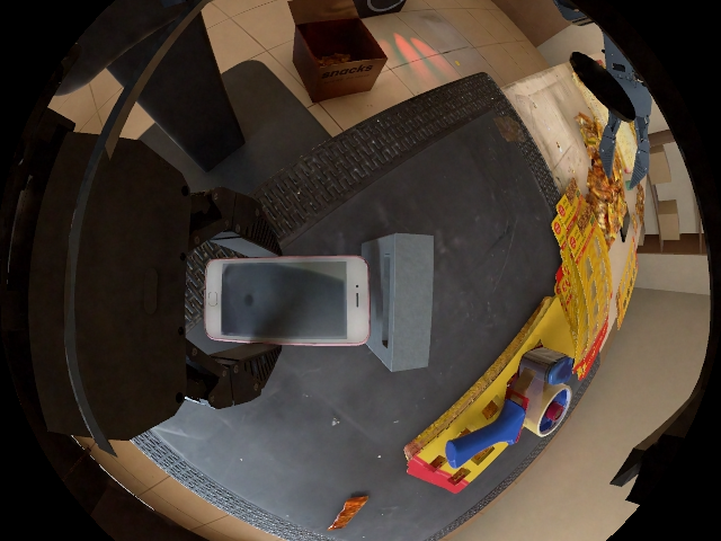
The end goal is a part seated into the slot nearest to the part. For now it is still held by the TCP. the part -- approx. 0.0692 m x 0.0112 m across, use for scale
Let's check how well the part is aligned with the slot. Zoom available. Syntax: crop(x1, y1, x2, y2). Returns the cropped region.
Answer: crop(160, 100, 520, 460)
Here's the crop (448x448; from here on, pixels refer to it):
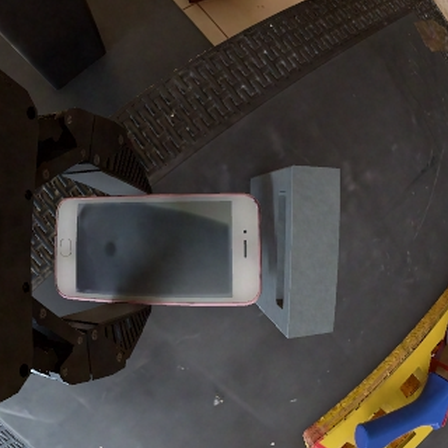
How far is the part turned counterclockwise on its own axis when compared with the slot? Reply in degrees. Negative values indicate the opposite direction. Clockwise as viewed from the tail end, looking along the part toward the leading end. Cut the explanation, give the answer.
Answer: 10.0
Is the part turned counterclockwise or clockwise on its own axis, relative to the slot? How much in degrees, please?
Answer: Counterclockwise, 10.0 deg
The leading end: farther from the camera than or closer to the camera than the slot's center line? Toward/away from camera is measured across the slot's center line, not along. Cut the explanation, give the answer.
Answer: Farther
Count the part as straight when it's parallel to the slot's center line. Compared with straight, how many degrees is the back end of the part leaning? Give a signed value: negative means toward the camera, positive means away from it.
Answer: +12.0°
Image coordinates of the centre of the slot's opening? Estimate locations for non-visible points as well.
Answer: (281, 250)
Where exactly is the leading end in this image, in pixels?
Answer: (261, 248)
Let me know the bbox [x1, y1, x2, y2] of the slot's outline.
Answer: [275, 190, 286, 310]
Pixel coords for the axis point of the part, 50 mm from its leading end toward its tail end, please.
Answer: (181, 249)
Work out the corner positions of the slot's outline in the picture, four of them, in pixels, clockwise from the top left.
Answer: (278, 191), (286, 190), (283, 310), (275, 303)
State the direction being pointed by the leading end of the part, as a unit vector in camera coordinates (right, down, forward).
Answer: [1.00, -0.01, 0.05]
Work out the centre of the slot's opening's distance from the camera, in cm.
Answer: 18.9 cm
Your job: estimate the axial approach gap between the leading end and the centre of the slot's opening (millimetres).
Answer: 9 mm
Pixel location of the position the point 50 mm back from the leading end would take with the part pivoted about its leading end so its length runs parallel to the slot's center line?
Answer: (180, 250)
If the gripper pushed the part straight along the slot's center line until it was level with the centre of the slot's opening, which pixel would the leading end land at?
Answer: (275, 248)
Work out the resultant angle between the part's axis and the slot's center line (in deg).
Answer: 12.0 deg
